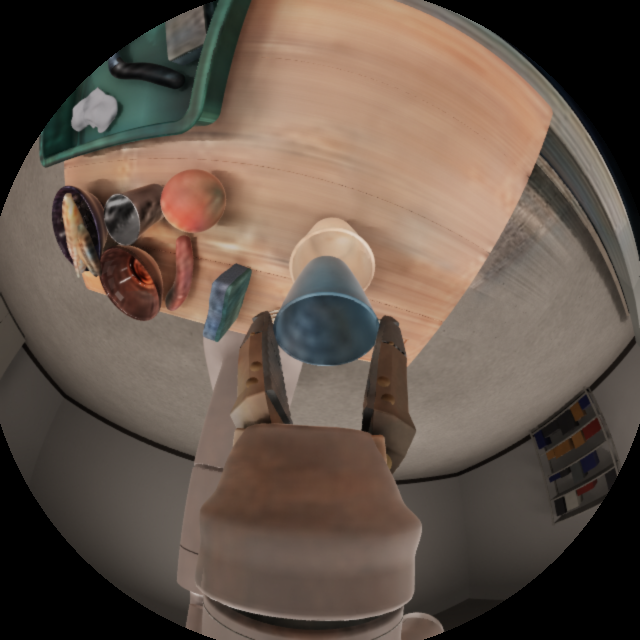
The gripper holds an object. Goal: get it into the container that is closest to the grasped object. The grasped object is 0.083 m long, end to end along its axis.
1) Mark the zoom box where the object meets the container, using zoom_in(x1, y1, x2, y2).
zoom_in(260, 200, 430, 370)
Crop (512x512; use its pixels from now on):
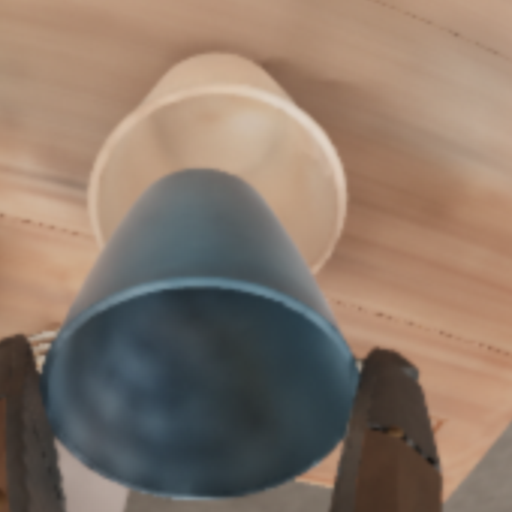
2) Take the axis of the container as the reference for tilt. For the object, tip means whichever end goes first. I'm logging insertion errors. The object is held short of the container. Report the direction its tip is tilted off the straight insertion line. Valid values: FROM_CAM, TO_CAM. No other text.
TO_CAM
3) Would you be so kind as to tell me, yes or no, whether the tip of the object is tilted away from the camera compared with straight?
No
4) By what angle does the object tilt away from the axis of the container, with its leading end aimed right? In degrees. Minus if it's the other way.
0
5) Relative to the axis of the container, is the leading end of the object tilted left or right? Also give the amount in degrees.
0°
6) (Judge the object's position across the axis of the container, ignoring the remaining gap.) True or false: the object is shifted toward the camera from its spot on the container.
False
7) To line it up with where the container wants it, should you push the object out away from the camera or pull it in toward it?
Pull in
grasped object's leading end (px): [200, 227]
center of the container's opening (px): [217, 210]
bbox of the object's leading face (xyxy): [130, 166, 270, 283]
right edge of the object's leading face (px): [271, 228]
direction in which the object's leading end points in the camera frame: [0.03, -0.69, 0.72]
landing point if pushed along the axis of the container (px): [200, 223]
